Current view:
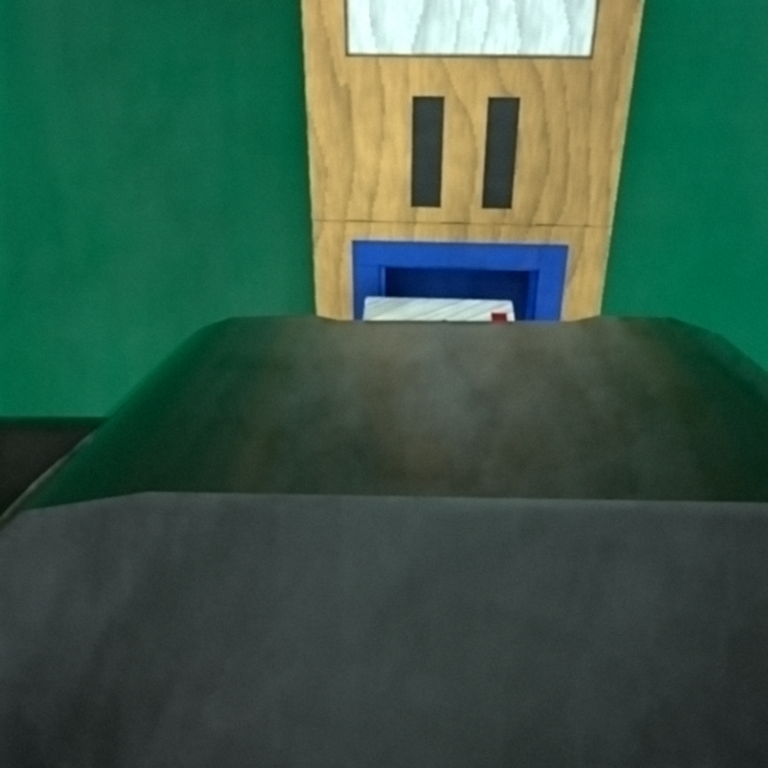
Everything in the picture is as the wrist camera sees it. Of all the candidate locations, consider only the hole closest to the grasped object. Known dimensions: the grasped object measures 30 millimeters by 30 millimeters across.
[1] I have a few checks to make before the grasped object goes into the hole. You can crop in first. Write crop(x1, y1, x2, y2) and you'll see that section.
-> crop(280, 160, 630, 510)
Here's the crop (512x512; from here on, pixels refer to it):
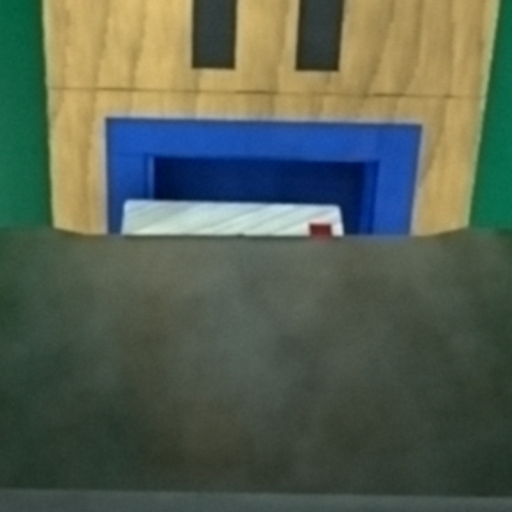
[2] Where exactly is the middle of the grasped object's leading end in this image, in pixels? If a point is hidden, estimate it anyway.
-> x=227, y=289
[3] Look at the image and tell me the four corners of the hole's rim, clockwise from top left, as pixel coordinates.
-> x=146, y=156, x=376, y=161, x=358, y=355, x=148, y=348
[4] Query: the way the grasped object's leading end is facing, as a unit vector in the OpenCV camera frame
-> [0.05, -0.60, 0.80]
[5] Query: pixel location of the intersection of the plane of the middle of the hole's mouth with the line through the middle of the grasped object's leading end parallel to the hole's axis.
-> x=228, y=280
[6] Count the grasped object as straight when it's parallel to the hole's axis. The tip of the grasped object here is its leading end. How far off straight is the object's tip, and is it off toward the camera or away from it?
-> 5°, toward the camera
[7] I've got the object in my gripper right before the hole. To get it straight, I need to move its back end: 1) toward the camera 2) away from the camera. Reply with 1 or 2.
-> 1
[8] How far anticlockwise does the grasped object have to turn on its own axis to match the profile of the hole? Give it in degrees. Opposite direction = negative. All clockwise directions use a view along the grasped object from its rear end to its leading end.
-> +1
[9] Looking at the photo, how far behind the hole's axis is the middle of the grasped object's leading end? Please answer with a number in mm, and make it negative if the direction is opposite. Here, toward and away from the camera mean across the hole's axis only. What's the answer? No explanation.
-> +3.5
